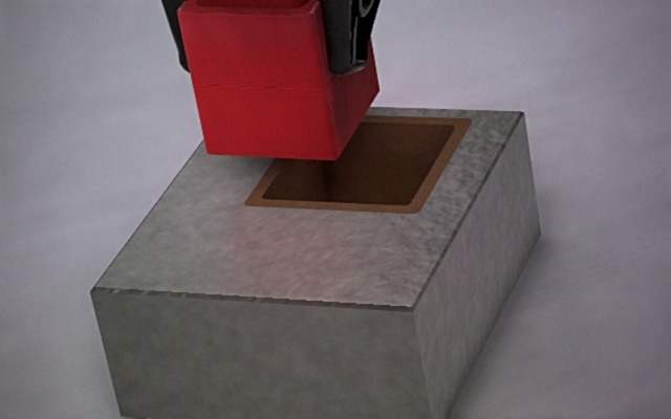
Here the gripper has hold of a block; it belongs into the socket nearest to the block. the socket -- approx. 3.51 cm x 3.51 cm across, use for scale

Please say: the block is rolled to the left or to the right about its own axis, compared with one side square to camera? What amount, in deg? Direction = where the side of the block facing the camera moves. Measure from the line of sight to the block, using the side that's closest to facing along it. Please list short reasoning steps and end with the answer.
Across its leading end, its midline runs from (230, 118) to (359, 123)
Square to the camera, that would run from (225, 133) to (362, 108)
So it's rolled about 25° to the left
Answer: 25 deg left

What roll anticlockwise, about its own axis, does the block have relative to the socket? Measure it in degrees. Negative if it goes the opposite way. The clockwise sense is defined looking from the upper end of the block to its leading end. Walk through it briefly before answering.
Across its leading end, its midline runs from (230, 118) to (359, 123)
Matched to the socket, that would run from (230, 118) to (359, 124)
So it's rolled about 0°
Answer: 0

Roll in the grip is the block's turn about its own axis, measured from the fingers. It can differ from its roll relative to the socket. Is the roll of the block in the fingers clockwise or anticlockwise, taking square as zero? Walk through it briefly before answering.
Across its leading end, its midline runs from (230, 118) to (359, 123)
Square in the fingers, that would run from (229, 119) to (360, 122)
So it's rolled about 2° clockwise
Answer: clockwise

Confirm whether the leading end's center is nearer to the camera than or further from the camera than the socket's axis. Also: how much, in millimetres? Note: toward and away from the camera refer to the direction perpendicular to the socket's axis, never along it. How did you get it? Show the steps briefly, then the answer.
Leading end at (294, 121), socket at (359, 161)
Gap along the axis ≈ 8.0 mm
Pushed straight in, it lands at (299, 151)
Its miss has a component of 21.0 px further from the camera
Scale that way ≈ 2.14 px/mm
Offset = 21.0 / 2.14 = 9.8 mm
Answer: 9.8 mm further

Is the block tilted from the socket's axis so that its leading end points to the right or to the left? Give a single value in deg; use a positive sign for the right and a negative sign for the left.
0

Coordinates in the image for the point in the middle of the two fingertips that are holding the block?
(273, 70)

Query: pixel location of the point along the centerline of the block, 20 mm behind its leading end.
(279, 43)

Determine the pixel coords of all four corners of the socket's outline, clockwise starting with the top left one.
(314, 120), (457, 125), (409, 206), (260, 199)

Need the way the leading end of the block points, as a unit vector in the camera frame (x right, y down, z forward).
[0.15, 0.84, 0.52]

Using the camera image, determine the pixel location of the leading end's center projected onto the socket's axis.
(354, 131)

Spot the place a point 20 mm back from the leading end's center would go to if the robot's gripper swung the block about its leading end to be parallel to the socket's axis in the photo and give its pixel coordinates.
(279, 43)
